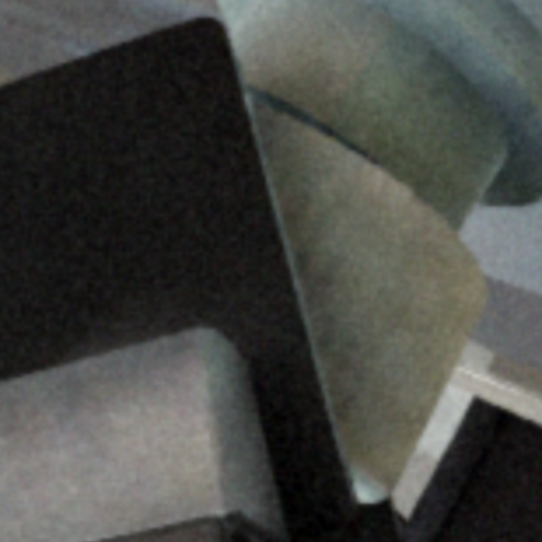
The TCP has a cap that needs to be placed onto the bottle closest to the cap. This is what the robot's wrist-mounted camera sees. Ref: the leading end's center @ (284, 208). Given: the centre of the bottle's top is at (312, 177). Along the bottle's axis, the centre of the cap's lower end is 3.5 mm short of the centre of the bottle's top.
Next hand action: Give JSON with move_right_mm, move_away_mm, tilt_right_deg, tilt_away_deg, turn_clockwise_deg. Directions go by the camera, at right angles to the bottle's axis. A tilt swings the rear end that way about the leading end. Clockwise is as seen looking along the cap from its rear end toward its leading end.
{"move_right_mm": 0.4, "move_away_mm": -1.7, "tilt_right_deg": -6, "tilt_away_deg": 4, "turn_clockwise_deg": 0}
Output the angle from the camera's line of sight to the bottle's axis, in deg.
74°
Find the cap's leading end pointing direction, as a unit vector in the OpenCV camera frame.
[0.47, -0.82, 0.33]
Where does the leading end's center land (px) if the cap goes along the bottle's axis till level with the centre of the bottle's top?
(305, 178)
